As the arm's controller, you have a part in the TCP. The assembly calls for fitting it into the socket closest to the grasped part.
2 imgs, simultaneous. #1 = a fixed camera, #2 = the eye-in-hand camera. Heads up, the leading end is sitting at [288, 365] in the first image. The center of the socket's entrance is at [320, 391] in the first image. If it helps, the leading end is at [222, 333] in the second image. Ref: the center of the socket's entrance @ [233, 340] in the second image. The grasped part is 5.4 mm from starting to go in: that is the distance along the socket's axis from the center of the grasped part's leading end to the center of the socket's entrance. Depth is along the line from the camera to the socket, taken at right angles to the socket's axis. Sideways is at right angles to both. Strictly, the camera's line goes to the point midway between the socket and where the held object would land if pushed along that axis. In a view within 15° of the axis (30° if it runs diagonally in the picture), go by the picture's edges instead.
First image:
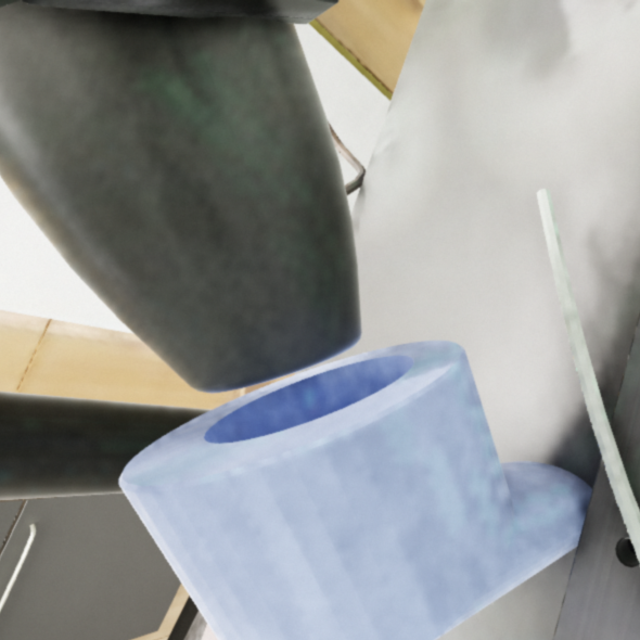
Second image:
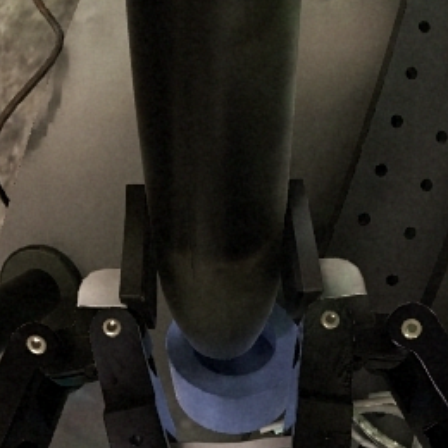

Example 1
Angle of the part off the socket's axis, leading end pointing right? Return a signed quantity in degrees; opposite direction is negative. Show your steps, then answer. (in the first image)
Leading end at [288, 365]
50 mm back along its center line: [140, 32]
If it were straight, that would be at [137, 30]
The difference has a component of 1.7 px right
At about 9.55 px/mm, that's 1.7 / 9.55 = 0.2 mm
Its back end leans asin(0.2 / 50) = 0° that way
Answer: 0
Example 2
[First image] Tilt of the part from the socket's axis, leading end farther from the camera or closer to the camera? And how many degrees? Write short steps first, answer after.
If it were straight, the part would be seen about 82° from end-on
It's seen about 83° from end-on
Its back end leans 83 - 82 = 1° farther from the camera, so its leading end points closer to the camera
Answer: Closer, 1 degree
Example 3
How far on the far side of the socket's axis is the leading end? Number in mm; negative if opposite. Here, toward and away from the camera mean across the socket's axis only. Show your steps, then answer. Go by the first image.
The first image: leading end at [288, 365], socket at [320, 391]
The second image: leading end at [222, 333], socket at [233, 340]
Let g be the gap along the axis, d the offset away from the first image's camera, and s the offset to the right in the first image
s ≈ -2.7 mm
In the first image it looks 5.9 mm out along the axis: 0.98 g + 0.21 d = 5.9
In the second image it looks -4.1 mm across the axis (right is positive): -0.83 d + 0.55 s = -4.1
Solving: g = 5.3 mm, d = 3.2 mm
Answer: +3.2
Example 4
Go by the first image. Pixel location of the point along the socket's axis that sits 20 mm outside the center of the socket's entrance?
[270, 277]
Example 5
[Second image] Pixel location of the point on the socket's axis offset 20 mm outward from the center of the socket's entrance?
[233, 309]
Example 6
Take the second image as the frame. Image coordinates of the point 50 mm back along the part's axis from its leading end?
[218, 240]
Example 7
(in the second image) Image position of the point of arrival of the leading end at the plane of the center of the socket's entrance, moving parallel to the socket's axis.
[222, 341]
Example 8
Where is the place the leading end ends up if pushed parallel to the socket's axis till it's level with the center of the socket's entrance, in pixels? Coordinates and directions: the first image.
[301, 394]
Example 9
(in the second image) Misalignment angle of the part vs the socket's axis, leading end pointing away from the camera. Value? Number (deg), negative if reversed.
-1
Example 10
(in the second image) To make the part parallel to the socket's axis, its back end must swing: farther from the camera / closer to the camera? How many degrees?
Closer, 1 degree
